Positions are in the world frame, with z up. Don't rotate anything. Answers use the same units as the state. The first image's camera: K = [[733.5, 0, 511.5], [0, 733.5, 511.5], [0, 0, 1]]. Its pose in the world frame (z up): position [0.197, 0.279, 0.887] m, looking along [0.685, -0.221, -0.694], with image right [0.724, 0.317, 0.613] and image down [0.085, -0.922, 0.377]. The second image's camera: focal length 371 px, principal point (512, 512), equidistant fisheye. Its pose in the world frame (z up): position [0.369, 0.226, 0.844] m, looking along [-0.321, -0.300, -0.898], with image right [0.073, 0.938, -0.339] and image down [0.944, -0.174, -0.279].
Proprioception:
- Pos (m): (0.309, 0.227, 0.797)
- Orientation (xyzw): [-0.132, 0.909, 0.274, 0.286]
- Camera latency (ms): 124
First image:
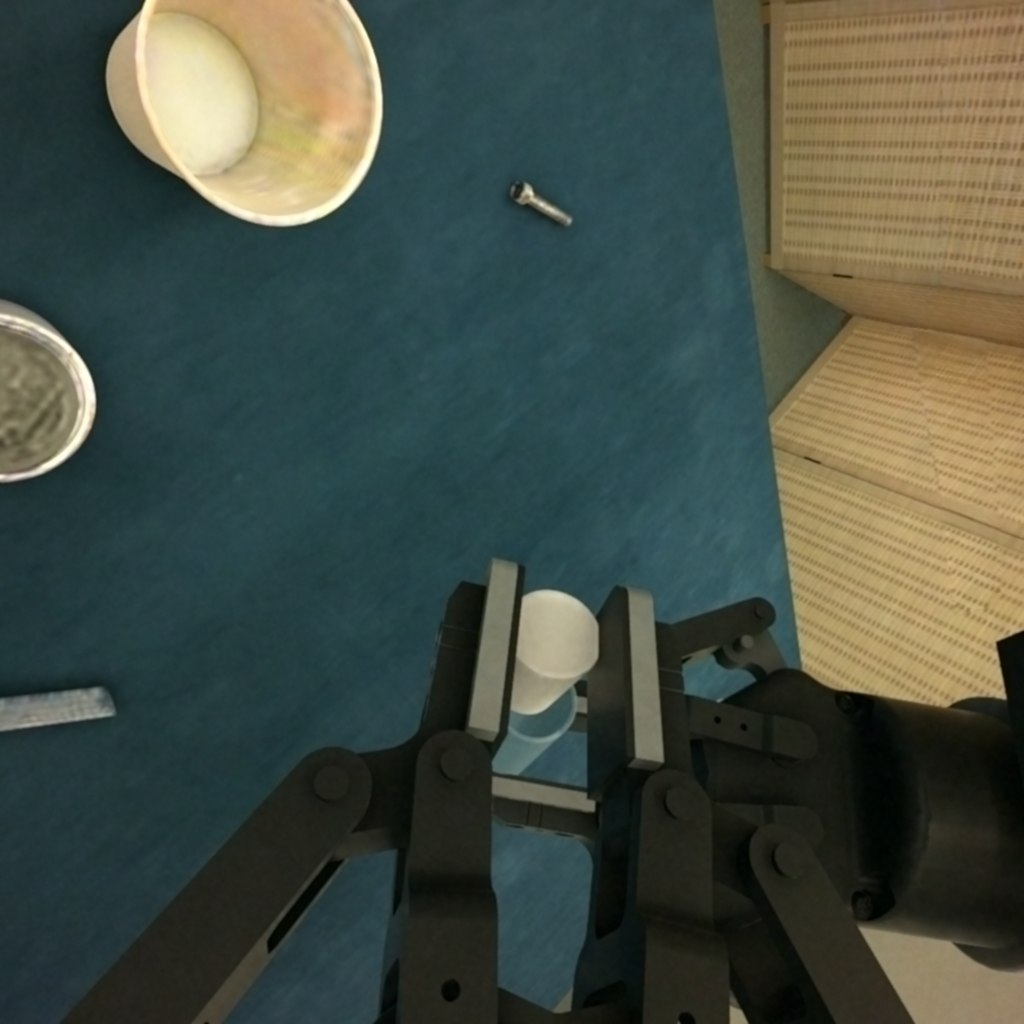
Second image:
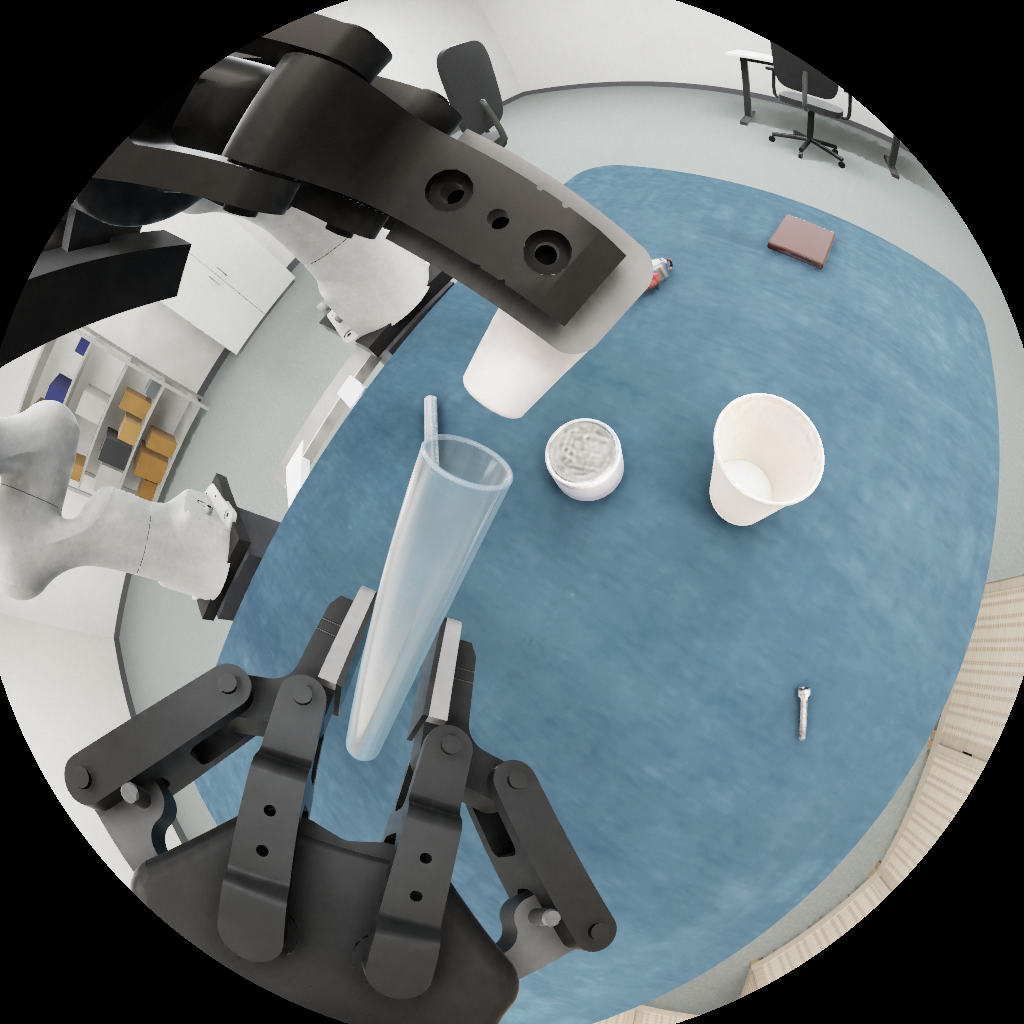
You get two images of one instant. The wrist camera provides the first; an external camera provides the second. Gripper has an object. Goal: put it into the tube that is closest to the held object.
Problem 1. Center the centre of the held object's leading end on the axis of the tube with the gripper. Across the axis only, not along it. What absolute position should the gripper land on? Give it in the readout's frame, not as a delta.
(0.313, 0.228, 0.800)
